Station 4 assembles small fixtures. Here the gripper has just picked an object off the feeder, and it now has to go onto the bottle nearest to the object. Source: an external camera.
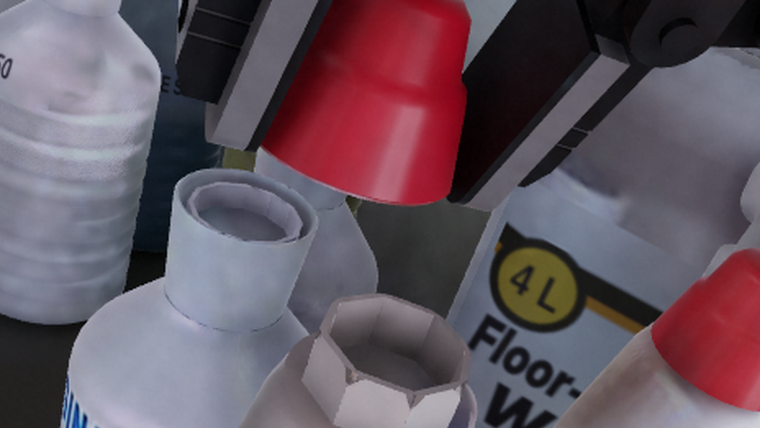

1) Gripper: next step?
Swing the object's rear end 4° to the near side, pivoting on its lower end. Shift the object 18.3 mm right and 4.7 mm to the near side. Then push it straight on.
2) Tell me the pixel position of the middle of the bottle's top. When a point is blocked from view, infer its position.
[397, 339]
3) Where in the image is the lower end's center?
[347, 153]
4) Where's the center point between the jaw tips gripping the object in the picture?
[366, 110]
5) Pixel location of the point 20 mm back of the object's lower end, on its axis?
[390, 33]
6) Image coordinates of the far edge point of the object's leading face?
[364, 123]
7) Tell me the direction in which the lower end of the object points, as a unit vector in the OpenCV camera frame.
[-0.36, 0.82, 0.45]
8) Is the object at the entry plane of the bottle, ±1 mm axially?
no
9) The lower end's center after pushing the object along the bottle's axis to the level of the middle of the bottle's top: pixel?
[304, 291]
